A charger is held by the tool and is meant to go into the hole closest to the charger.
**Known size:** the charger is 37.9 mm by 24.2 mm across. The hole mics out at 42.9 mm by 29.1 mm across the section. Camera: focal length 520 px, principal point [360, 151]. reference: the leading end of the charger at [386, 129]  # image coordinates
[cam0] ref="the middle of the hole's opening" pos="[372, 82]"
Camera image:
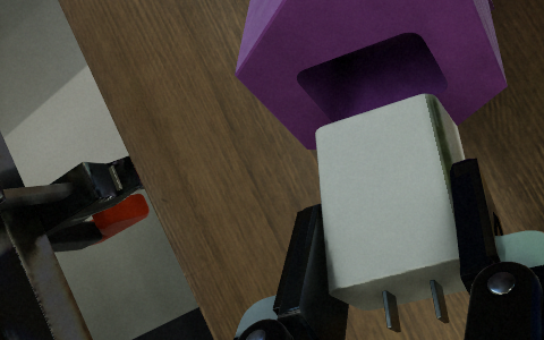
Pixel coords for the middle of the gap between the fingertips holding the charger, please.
[401, 208]
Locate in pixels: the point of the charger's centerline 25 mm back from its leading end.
[398, 204]
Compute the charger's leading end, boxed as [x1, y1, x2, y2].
[316, 89, 456, 164]
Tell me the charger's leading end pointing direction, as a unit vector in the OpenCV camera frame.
[-0.10, -0.83, 0.55]
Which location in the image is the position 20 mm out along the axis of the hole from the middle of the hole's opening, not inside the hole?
[373, 130]
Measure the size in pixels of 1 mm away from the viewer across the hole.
2.2
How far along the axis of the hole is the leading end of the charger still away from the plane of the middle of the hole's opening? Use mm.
20.1 mm
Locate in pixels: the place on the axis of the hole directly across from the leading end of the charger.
[373, 131]
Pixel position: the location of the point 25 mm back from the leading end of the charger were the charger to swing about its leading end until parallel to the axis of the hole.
[389, 202]
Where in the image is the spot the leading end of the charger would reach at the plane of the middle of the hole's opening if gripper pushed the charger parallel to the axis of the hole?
[384, 80]
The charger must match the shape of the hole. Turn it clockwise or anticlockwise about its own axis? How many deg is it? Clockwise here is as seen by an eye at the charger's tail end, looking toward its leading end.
1° anticlockwise
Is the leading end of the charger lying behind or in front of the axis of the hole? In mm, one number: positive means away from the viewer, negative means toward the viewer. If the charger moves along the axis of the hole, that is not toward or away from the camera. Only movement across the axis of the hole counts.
-0.6
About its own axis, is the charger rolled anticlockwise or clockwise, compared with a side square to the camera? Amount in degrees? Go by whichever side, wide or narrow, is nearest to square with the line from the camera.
18° anticlockwise
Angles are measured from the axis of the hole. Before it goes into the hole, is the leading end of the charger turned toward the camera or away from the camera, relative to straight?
toward
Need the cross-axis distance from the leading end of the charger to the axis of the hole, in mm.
4.0
